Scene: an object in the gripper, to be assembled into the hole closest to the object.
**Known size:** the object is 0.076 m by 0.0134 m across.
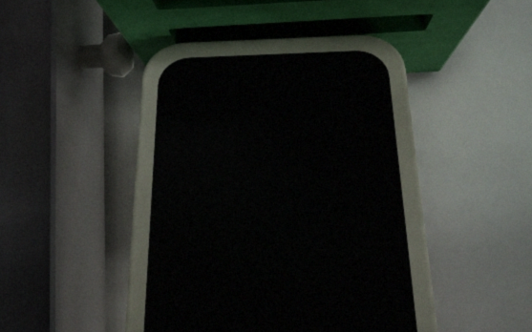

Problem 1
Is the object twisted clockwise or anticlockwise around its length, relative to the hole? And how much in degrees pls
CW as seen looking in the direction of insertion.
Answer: clockwise, 1°

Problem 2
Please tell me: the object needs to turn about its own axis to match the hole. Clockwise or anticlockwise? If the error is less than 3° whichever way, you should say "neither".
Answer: neither

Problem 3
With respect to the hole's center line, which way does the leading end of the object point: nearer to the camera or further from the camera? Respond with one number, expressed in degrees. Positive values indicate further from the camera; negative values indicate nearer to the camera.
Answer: 16

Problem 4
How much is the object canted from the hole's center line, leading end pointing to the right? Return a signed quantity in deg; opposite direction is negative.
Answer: 0

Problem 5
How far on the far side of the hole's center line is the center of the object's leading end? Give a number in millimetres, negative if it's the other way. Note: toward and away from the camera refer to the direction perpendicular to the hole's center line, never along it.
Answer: 1.4

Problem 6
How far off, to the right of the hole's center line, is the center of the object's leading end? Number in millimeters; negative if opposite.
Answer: -8.5

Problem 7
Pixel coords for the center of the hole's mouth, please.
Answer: (299, 29)

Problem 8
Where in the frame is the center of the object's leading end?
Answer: (272, 50)

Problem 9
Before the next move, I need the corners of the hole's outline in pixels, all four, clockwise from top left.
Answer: (167, 28), (434, 13), (425, 30), (176, 44)

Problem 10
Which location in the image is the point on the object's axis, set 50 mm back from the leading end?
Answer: (276, 203)

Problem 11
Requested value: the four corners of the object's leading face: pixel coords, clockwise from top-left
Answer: (164, 42), (379, 33), (375, 57), (171, 65)

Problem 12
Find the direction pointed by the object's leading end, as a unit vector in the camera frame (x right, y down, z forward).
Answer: [0.00, -0.90, 0.45]

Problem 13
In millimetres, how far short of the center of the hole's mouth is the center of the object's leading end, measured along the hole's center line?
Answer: 5.5 mm

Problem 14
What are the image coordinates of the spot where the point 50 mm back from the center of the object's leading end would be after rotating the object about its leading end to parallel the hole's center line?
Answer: (279, 215)

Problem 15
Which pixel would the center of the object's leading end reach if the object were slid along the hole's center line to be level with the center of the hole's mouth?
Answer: (271, 32)

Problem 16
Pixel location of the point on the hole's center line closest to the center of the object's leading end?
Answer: (300, 47)
